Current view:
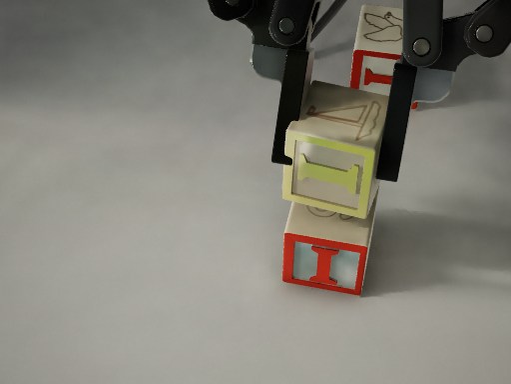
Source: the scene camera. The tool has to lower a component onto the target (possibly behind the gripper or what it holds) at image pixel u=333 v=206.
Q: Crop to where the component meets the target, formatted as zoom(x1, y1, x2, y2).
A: zoom(220, 60, 460, 300)
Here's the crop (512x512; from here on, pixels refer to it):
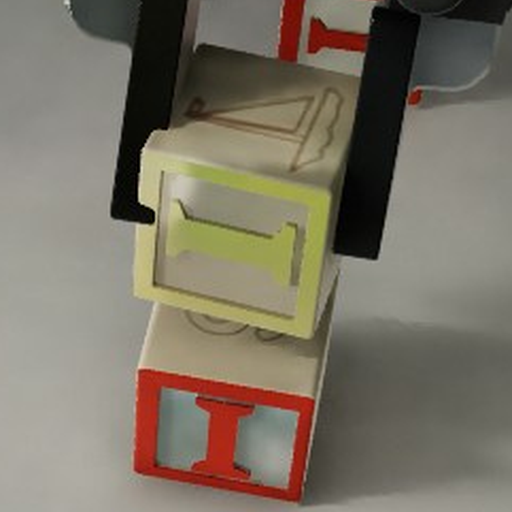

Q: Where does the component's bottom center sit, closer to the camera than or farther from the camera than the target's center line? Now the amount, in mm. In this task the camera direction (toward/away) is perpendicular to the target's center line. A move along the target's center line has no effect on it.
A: 0.3 mm farther

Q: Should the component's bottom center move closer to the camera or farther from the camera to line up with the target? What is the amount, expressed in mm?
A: 0.3 mm closer

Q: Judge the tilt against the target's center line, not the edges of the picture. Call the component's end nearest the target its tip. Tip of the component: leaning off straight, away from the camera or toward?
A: Toward

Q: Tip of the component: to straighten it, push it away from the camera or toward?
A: Away

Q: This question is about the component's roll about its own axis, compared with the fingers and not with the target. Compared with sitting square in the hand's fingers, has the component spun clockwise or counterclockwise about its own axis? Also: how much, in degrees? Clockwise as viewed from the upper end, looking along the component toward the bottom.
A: 6° clockwise

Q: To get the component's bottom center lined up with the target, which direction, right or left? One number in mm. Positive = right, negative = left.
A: 0.1

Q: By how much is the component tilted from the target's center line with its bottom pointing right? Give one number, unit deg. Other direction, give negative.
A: -1

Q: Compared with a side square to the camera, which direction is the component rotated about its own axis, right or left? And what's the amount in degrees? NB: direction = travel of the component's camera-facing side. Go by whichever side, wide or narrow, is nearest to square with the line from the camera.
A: 11° left

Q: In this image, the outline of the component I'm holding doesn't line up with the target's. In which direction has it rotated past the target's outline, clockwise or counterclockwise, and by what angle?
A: Clockwise, 6°.

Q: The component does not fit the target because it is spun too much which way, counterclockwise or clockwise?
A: clockwise

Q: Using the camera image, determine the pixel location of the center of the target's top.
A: (241, 312)

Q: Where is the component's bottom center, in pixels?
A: (246, 260)

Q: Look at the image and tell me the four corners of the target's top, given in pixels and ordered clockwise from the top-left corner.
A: (171, 230), (342, 259), (317, 400), (135, 368)

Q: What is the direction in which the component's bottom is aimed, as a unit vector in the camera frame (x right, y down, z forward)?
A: [-0.04, 0.76, 0.65]

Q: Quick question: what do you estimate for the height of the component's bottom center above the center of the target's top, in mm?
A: 12.8

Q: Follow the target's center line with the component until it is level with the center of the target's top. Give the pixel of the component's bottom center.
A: (240, 311)
